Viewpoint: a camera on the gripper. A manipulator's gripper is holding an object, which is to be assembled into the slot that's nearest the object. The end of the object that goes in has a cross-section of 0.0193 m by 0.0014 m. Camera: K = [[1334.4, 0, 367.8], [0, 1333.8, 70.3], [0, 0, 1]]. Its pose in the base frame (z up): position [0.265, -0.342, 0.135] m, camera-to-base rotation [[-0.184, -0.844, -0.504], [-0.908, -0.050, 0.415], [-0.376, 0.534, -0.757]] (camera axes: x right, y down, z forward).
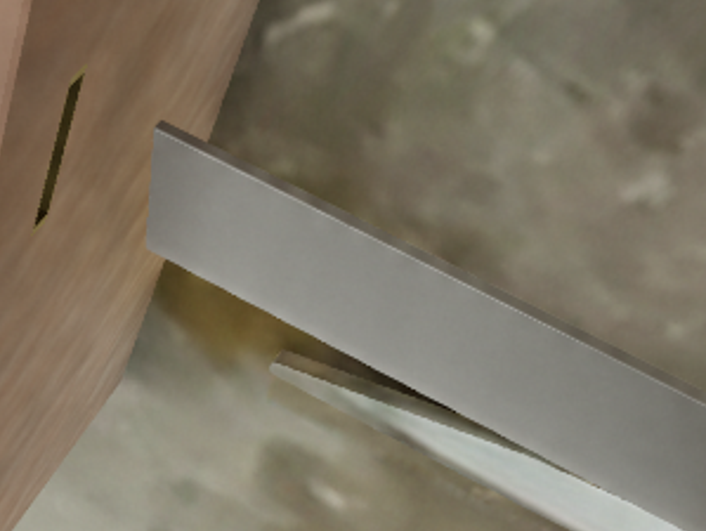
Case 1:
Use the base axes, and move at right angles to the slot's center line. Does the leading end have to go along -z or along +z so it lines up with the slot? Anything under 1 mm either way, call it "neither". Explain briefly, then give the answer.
Move toward the bottom of the picture ≈ 1.8 mm, along [-0.55, 0.34, 0.76]
Move to the far side ≈ -5.5 mm, along [-0.65, 0.40, -0.65]
z: 1.8 × 0.76 + -5.5 × -0.65 = 4.9 mm
Final answer: +z
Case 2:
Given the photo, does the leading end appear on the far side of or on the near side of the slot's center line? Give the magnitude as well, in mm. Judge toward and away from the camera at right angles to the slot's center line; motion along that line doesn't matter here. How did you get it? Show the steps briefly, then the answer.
Leading end at [150, 184], slot at [57, 154]
Gap along the axis ≈ 8.1 mm
Pushed straight in, it lands at [80, 144]
Its miss has a component of 14.4 px to the far side
Scale that way ≈ 2.64 px/mm
Offset = 14.4 / 2.64 = 5.5 mm
Final answer: 5.5 mm to the far side
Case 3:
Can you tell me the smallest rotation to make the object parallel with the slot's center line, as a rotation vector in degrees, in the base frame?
[3, -2, -6]
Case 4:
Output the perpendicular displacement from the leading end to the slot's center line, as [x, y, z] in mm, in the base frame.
[2.5, -1.6, 4.9]
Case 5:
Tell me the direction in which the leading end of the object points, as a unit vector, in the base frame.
[0.43, 0.90, -0.05]
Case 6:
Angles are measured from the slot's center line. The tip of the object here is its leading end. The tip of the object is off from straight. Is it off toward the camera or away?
away
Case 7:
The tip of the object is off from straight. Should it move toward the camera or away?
toward
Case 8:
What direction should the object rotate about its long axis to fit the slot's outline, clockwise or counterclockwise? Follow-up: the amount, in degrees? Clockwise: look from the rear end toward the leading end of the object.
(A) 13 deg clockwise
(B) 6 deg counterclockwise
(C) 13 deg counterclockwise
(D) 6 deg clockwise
D
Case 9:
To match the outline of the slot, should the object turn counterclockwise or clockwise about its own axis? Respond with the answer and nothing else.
Clockwise
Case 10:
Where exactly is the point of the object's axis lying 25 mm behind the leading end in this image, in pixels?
[373, 303]
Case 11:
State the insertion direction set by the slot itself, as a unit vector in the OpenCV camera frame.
[-0.87, -0.48, 0.09]
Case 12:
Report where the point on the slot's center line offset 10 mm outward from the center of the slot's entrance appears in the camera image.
[148, 205]
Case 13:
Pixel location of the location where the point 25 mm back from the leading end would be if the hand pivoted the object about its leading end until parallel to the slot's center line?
[371, 311]
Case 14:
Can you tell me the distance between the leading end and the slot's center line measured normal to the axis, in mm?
5.8
